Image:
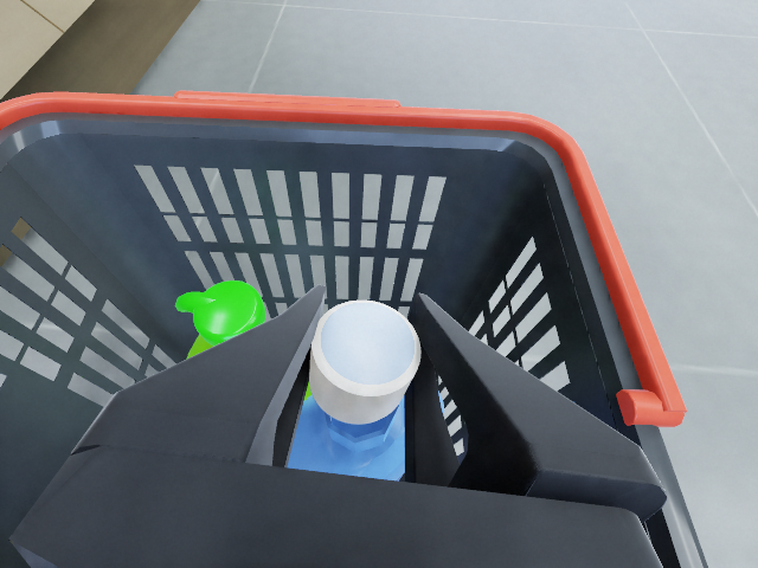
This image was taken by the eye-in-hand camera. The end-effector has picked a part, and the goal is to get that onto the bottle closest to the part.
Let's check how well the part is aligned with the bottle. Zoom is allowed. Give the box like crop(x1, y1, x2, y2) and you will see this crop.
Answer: crop(260, 250, 470, 460)
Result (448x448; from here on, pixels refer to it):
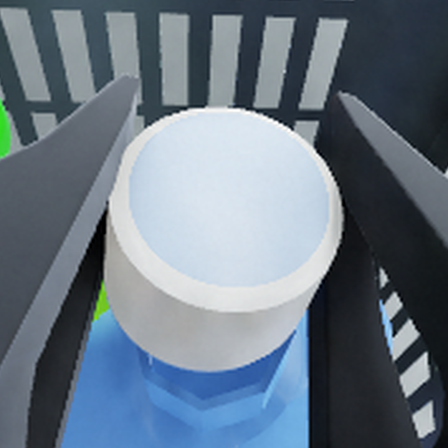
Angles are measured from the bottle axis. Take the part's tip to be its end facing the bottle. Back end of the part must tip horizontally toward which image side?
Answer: Left
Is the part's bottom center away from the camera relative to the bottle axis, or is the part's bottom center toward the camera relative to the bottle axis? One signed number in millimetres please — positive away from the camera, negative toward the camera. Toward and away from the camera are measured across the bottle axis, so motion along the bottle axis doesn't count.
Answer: 6
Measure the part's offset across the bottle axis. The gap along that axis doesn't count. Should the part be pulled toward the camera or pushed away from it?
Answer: pulled
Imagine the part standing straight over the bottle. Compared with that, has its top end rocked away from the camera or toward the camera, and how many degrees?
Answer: Away from the camera, 7.6 degrees.
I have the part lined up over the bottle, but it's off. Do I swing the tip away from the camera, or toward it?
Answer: Away from the camera.
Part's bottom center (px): (207, 271)
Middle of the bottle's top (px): (212, 323)
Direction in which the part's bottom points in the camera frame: [-0.18, 0.64, 0.75]
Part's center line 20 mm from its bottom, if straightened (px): (205, 218)
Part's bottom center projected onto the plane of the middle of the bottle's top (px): (207, 283)
